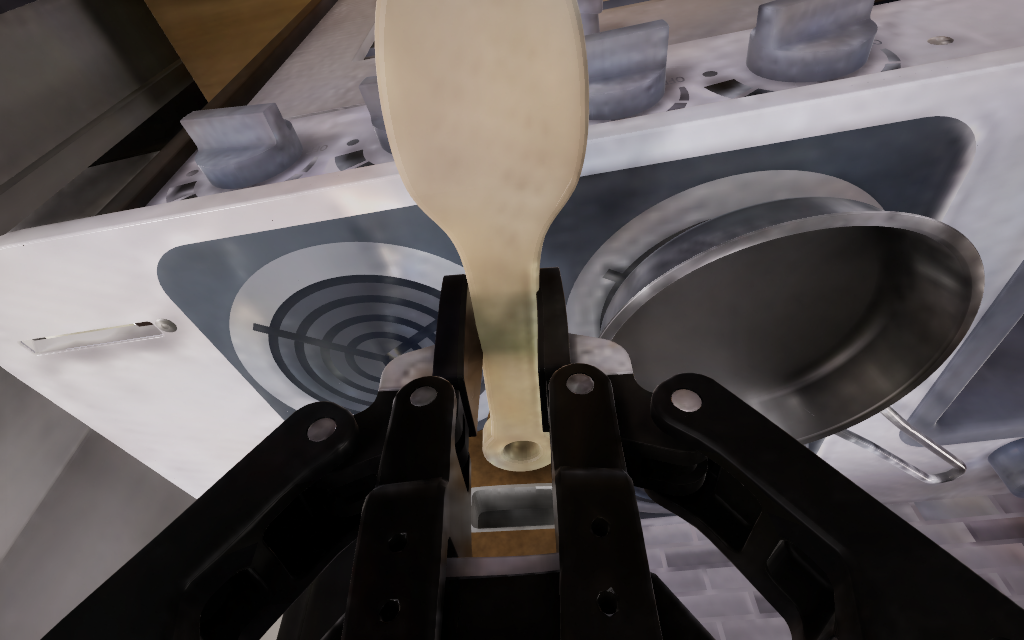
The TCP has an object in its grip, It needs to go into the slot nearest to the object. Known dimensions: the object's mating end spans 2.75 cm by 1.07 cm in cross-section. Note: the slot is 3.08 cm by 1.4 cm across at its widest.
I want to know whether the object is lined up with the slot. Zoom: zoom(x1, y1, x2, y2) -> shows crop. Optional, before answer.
zoom(340, 260, 700, 620)
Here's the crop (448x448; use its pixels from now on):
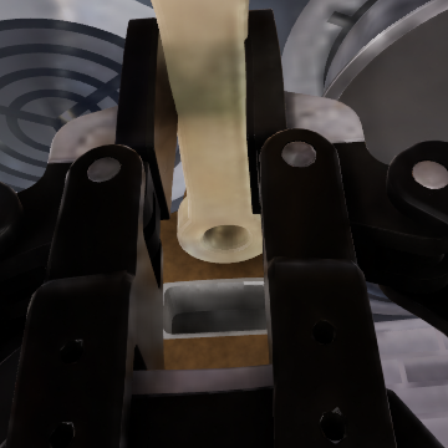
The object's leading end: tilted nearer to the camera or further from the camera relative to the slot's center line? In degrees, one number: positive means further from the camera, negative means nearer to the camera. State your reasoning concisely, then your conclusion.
If it were straight, the object would be seen about 28° from end-on
It's seen about 32° from end-on
Its rear end leans 32 - 28 = 4° further from the camera, so its leading end points nearer to the camera
So: -4
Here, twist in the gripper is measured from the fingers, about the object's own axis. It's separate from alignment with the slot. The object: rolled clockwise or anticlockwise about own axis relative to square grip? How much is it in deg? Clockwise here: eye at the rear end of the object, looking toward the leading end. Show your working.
Across its leading end, its midline runs from (208, 251) to (248, 248)
Square in the fingers, that would run from (208, 251) to (248, 248)
So it's rolled about 0°
So: 0 deg
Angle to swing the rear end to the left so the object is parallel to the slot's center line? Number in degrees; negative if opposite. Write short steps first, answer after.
Leading end at (228, 250)
50 mm back along its center line: (217, 138)
If it were straight, that would be at (216, 147)
The difference has a component of 2.0 px to the right
At about 4.14 px/mm, that's 2.0 / 4.14 = 0.5 mm
Its rear end leans asin(0.5 / 50) = 1° that way, so its leading end points to the left
So: 1
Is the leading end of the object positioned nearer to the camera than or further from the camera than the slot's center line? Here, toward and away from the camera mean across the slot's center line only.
Further
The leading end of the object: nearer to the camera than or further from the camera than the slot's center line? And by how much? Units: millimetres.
Further, 16.3 mm
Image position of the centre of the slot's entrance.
(218, 306)
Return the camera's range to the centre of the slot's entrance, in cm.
18.3 cm
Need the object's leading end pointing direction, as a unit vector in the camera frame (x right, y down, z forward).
[0.07, 0.74, 0.67]
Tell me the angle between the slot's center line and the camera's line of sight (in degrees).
24 deg
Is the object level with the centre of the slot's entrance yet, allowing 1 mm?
Yes
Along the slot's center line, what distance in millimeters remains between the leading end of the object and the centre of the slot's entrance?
0.8 mm
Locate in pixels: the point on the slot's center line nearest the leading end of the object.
(217, 305)
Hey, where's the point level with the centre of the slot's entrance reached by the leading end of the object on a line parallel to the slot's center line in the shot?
(228, 251)
